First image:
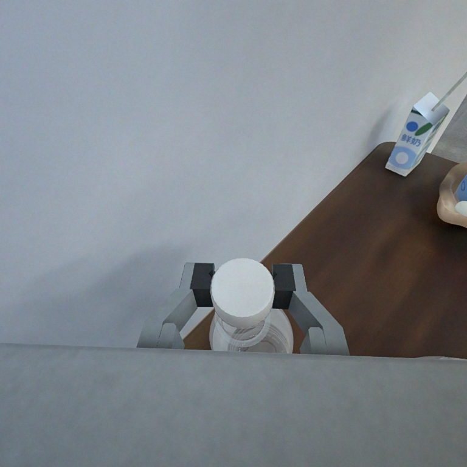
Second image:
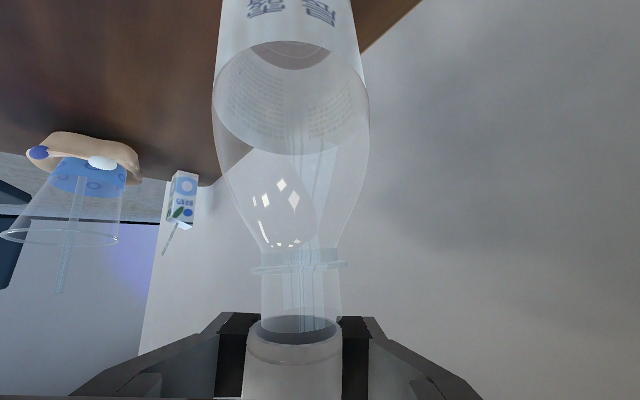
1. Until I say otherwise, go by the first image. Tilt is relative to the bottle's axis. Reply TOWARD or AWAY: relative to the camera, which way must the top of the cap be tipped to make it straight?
AWAY
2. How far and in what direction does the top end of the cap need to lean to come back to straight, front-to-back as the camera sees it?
3° away from the camera
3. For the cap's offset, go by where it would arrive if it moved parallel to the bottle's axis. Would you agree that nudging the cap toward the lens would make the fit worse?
No
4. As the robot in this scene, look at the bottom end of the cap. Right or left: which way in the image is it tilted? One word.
left
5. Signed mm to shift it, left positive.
3.7 mm
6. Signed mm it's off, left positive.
-3.7 mm
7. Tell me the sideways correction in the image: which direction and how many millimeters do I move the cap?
Left, 3.7 mm
